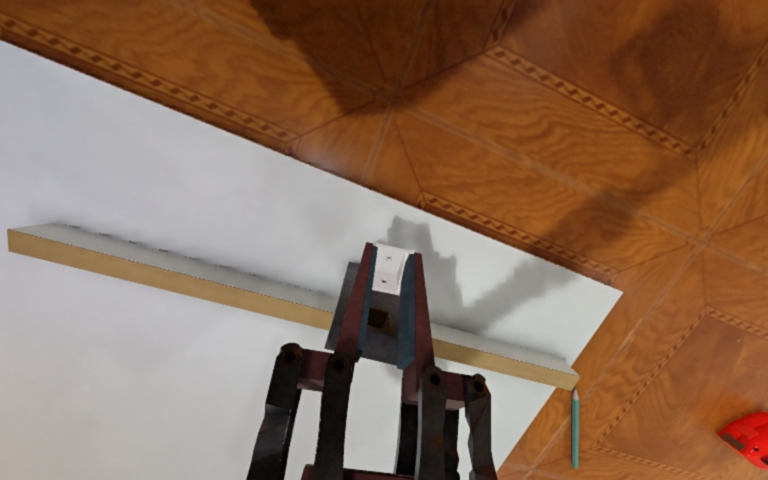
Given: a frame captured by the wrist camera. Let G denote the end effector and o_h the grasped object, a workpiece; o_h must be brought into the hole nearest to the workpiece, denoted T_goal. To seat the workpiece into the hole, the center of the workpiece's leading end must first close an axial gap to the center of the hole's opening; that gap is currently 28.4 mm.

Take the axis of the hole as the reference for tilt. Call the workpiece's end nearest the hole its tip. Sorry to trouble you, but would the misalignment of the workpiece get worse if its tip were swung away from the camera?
Yes
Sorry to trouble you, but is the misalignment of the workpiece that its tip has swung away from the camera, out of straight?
Yes
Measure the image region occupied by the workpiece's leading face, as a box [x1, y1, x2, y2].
[366, 266, 399, 295]
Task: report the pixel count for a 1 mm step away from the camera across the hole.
0.8
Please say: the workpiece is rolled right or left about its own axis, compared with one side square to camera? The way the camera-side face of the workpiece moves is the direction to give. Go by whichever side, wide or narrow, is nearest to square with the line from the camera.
right
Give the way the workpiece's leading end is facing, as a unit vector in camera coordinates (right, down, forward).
[-0.23, 0.74, 0.64]
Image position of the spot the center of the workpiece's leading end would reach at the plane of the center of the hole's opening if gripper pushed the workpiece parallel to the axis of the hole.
(370, 316)
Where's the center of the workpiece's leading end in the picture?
(383, 280)
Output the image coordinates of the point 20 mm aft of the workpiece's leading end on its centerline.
(391, 259)
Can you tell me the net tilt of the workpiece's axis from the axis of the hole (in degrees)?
26.0°
